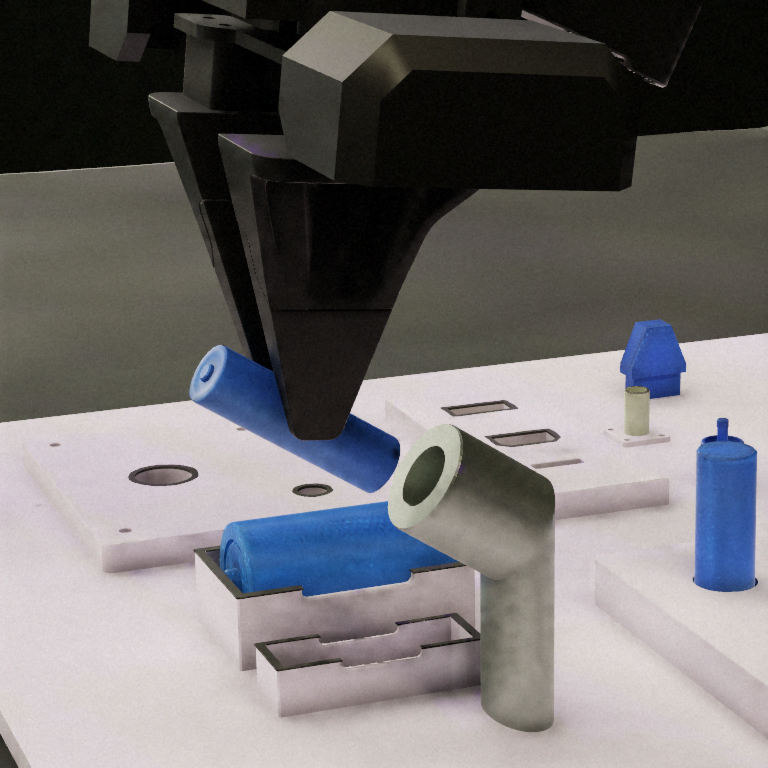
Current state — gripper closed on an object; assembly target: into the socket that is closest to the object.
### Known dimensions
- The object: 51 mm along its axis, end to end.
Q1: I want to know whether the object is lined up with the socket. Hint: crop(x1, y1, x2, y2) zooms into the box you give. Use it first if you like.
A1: crop(200, 310, 500, 610)
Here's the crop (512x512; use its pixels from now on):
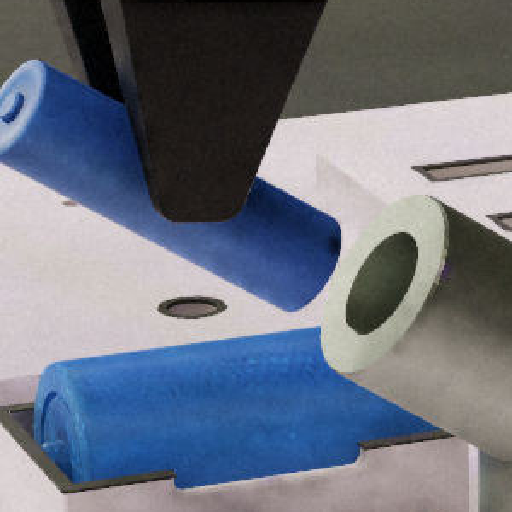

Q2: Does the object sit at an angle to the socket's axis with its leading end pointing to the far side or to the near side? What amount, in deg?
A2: far side, 1.3 degrees

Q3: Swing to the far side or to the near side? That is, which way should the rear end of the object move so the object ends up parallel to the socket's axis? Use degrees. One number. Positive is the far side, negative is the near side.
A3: +1.3

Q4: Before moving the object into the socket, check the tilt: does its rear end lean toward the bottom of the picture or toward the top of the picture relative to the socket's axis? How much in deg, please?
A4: down, 0.8 degrees

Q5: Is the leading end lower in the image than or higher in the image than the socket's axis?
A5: lower

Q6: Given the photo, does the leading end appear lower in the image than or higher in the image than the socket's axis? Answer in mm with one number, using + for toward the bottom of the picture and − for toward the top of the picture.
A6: +2.6

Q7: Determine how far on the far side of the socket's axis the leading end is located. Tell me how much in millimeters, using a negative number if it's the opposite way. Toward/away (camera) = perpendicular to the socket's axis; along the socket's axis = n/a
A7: -2.0

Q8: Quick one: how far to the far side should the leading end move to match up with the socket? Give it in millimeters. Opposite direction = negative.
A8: +2.0
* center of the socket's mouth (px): (381, 283)
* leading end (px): (312, 266)
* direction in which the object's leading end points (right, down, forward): [0.78, 0.43, 0.45]
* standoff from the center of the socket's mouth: 11.6 mm
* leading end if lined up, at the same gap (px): (315, 246)
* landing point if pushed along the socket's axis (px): (378, 302)
